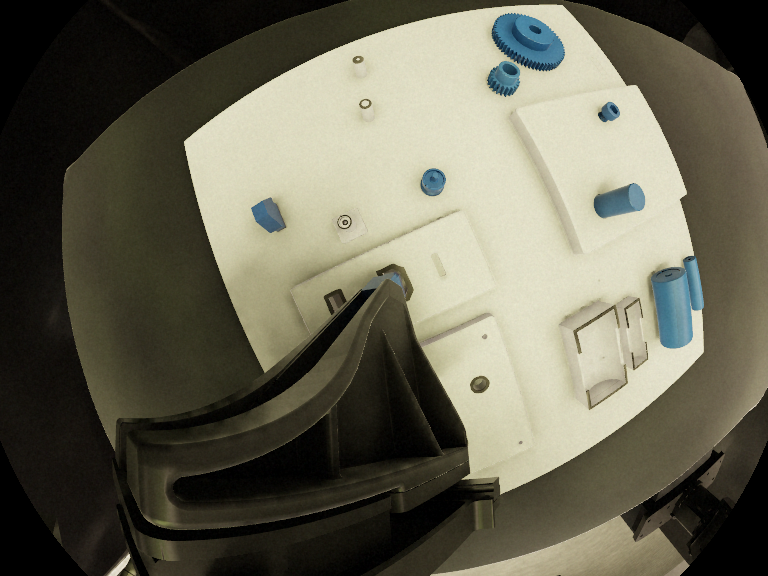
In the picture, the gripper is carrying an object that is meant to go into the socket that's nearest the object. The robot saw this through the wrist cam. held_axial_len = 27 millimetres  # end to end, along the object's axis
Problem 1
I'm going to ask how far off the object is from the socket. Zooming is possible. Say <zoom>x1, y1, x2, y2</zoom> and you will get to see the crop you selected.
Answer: <zoom>340, 230, 440, 330</zoom>
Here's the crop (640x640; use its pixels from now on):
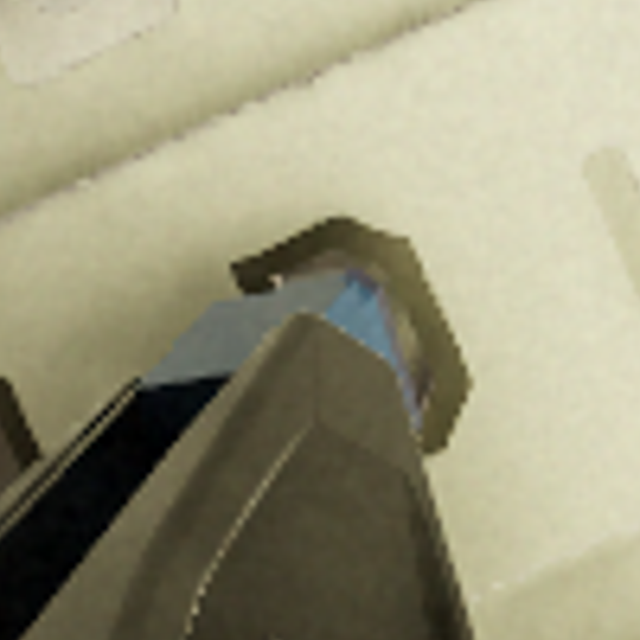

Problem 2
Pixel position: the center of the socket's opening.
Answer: [361, 347]

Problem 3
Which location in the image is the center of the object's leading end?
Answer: [359, 360]

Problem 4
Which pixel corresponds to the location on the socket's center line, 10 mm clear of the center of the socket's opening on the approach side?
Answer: [357, 355]

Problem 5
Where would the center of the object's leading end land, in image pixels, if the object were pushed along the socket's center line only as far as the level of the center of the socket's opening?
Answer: [364, 348]
